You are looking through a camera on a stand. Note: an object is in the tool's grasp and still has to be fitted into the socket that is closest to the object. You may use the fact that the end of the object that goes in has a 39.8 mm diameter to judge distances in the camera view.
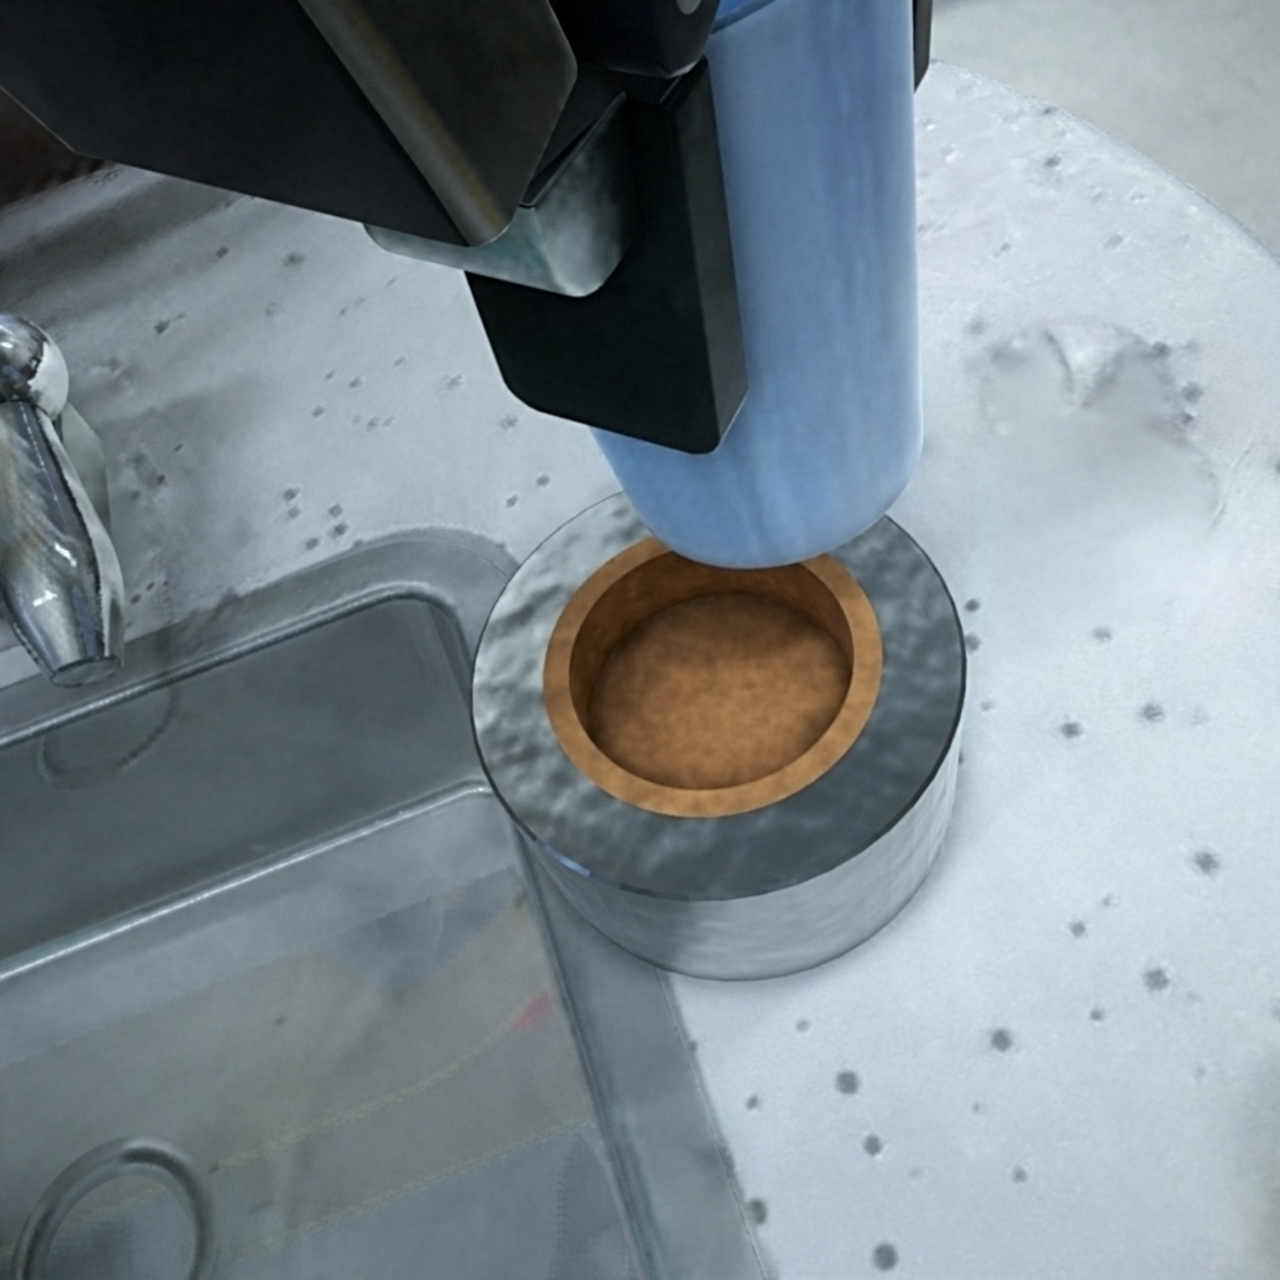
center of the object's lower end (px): (773, 457)
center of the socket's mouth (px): (708, 658)
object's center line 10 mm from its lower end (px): (757, 400)
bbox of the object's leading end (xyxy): [633, 354, 924, 572]
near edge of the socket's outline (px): (729, 788)
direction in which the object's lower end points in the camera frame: [0.29, 0.57, 0.77]
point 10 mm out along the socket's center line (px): (698, 620)
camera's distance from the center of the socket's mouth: 16.5 cm
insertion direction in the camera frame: [0.18, 0.52, 0.83]
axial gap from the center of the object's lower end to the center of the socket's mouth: 2.5 cm
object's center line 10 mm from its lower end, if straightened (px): (766, 403)
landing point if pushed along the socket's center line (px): (787, 569)
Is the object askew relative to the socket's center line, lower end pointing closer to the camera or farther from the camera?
closer
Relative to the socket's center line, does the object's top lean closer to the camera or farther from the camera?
farther
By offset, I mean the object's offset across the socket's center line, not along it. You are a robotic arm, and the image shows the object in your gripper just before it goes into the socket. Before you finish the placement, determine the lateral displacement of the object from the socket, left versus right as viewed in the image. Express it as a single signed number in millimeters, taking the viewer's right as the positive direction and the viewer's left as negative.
+14 mm
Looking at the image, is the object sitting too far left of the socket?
No
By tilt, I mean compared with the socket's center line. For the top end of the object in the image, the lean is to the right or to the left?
left
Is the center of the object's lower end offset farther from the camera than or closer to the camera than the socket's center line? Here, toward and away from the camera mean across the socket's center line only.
farther
